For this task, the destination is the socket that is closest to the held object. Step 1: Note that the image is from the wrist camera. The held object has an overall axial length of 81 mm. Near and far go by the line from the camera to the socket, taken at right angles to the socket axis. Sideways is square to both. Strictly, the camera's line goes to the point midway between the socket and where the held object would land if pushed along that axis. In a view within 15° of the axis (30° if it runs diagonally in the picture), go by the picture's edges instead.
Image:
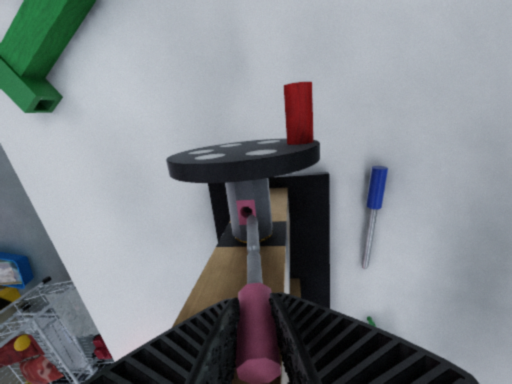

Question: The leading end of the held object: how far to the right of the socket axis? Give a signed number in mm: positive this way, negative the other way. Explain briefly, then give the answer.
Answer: Leading end at [251, 216], socket at [246, 212]
Gap along the axis ≈ 4.7 mm
Pushed straight in, it lands at [253, 213]
Its miss has a component of 6.4 px to the right
Scale that way ≈ 1.65 px/mm
Offset = 6.4 / 1.65 = 3.9 mm
So: 3.9

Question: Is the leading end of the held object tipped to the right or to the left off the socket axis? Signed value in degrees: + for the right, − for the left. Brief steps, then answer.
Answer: Leading end at [251, 216]
50 mm back along its center line: [254, 283]
If it were straight, that would be at [232, 271]
The difference has a component of 25.9 px to the right
At about 2.58 px/mm, that's 25.9 / 2.58 = 10.0 mm
Its back end leans asin(10.0 / 50) = 12° that way, so its leading end points to the left
So: -12

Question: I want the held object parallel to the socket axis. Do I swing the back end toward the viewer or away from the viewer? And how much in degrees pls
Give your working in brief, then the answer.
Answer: Leading end at [251, 216]
50 mm back along its center line: [254, 283]
If it were straight, that would be at [232, 271]
The difference has a component of 4.5 px away from the viewer
At about 2.09 px/mm, that's 4.5 / 2.09 = 2.2 mm
Its back end leans asin(2.2 / 50) = 3° that way, so its leading end points toward the viewer
So: toward, 3°

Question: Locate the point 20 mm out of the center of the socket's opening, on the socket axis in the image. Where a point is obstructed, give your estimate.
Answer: [240, 227]

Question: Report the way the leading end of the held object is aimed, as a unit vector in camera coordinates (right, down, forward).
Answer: [-0.04, -0.43, 0.90]

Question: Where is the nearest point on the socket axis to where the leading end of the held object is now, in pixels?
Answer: [245, 215]
